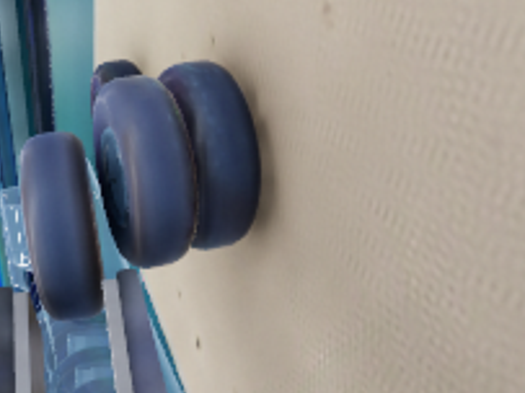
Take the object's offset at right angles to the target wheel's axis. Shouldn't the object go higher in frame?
Yes
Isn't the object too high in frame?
No
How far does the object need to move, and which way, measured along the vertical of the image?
9.5 mm toward the top
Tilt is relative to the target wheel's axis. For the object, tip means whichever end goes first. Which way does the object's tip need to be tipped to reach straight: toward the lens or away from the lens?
Away from the lens, by 10°.
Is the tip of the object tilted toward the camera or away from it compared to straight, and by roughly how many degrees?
Toward the camera, 10°
